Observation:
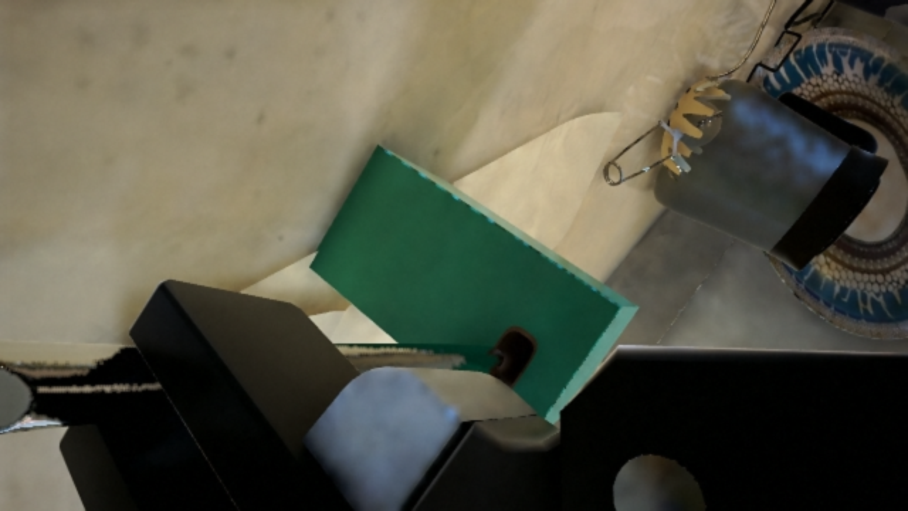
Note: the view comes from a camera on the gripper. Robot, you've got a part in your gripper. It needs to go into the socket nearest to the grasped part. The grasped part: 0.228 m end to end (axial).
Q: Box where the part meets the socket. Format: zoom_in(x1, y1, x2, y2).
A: zoom_in(410, 310, 570, 470)
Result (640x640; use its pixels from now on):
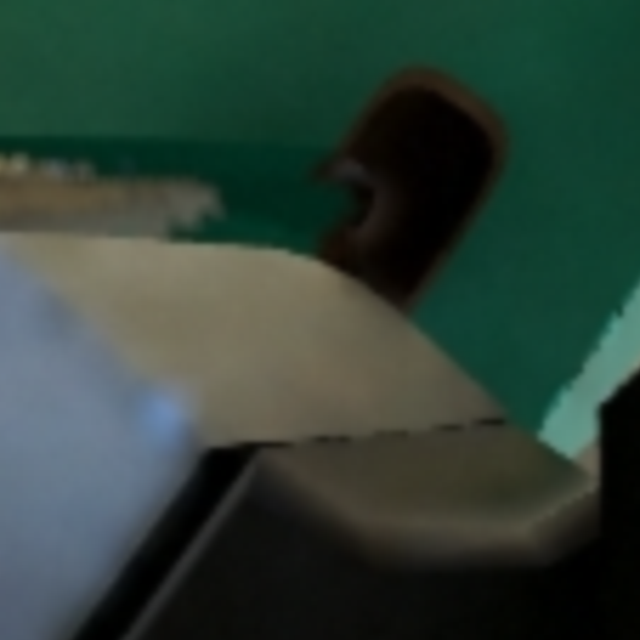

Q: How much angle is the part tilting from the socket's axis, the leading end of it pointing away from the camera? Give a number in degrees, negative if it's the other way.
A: 0

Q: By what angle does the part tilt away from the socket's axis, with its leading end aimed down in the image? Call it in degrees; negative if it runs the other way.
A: 5

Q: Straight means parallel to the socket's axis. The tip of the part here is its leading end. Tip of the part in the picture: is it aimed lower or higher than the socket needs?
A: lower

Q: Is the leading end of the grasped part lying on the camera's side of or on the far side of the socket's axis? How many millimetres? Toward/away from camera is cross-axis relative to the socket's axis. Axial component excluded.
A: Far side, 3.9 mm

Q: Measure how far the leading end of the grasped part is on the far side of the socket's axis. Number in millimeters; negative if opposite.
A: 3.9

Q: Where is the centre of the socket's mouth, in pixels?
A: x=384, y=212

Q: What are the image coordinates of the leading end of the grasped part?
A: x=316, y=243

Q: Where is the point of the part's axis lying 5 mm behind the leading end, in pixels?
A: x=289, y=244

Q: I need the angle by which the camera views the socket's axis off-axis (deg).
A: 19°

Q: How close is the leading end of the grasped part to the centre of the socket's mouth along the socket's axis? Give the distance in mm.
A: 4.9 mm

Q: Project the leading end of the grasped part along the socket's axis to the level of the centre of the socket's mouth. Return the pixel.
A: x=339, y=236

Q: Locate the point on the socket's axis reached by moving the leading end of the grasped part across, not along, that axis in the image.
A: x=363, y=219

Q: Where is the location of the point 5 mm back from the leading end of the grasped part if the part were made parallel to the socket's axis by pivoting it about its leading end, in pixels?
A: x=291, y=250
